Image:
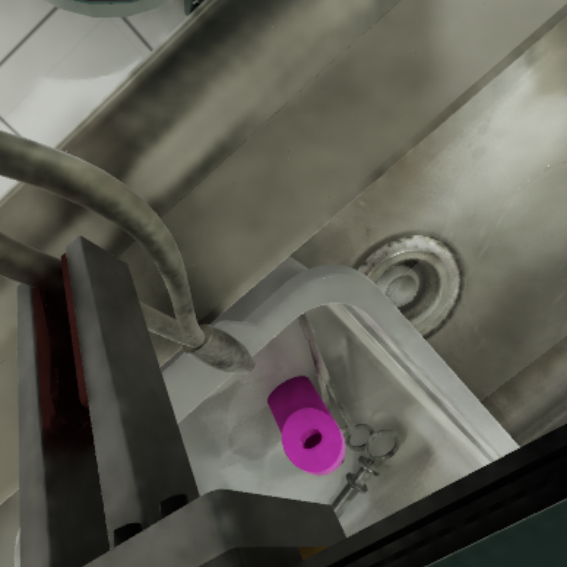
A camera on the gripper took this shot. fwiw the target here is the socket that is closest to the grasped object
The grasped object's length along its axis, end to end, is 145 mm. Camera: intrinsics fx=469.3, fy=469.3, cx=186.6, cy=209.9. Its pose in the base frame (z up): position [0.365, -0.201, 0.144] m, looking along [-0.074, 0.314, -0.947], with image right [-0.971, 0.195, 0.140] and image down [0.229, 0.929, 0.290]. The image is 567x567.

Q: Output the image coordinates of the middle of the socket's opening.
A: (310,438)
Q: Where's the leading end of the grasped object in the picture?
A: (247,366)
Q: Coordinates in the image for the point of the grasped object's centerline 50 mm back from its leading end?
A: (168,323)
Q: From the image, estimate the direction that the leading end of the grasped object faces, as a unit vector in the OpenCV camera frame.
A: [0.58, 0.49, 0.65]
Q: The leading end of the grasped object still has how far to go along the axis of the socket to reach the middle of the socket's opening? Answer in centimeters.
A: Can't tell exactly from nearly end-on: about 13.50 to 16.90 cm. A look from the side would help.
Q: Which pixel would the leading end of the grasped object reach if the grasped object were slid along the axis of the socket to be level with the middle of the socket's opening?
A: (310,428)
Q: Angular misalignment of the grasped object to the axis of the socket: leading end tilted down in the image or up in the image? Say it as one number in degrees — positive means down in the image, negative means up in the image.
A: 2.1
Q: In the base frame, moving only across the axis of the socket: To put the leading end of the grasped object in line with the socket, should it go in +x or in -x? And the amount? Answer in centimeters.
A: +x, 0.18 cm
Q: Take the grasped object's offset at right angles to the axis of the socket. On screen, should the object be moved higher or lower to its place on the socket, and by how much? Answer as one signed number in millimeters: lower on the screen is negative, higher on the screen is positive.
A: -6.0 mm
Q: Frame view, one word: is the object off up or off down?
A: up
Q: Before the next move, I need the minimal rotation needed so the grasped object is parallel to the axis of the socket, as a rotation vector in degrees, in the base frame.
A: [-5, -8, -10]
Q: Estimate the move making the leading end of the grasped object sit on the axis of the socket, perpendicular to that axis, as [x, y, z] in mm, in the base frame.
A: [1.8, 3.6, 4.5]
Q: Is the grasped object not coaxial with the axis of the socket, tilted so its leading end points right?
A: Yes
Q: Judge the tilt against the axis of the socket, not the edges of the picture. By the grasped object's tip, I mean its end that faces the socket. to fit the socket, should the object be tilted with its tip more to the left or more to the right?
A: left
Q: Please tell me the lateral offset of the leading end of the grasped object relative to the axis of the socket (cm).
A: 0.60 cm
